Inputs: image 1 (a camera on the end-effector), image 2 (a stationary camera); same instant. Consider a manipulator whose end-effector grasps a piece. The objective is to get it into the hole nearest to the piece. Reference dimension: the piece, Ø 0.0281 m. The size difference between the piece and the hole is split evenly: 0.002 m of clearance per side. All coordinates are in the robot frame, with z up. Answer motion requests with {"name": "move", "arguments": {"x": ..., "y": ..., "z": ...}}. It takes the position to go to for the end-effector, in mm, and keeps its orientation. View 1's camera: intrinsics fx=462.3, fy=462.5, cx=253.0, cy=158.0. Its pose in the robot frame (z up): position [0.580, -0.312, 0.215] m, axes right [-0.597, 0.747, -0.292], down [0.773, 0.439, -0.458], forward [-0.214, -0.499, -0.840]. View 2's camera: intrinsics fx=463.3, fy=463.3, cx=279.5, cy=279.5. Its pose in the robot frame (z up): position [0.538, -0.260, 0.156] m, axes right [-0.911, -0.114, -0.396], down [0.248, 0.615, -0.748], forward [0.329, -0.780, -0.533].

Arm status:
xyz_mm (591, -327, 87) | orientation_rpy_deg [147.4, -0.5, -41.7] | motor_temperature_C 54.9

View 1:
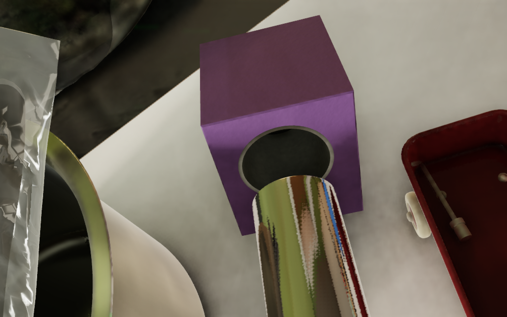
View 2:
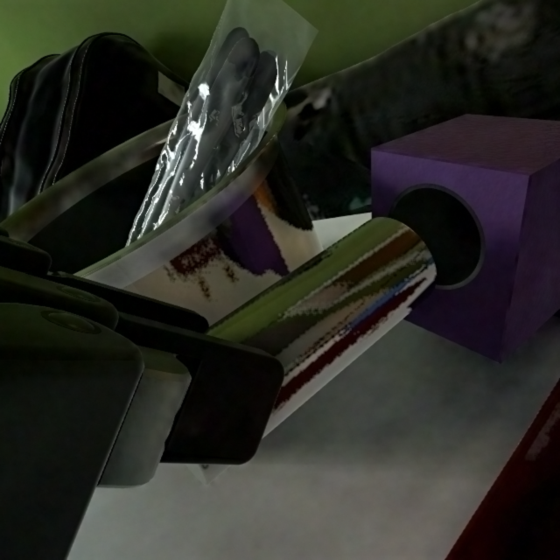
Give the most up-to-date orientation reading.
[147.4, -0.5, -41.7]
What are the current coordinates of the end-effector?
(591, -327, 87)
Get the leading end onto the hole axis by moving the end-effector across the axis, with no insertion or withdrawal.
{"name": "move", "arguments": {"x": 591, "y": -327, "z": 87}}
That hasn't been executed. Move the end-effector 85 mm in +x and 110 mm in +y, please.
{"name": "move", "arguments": {"x": 676, "y": -217, "z": 87}}
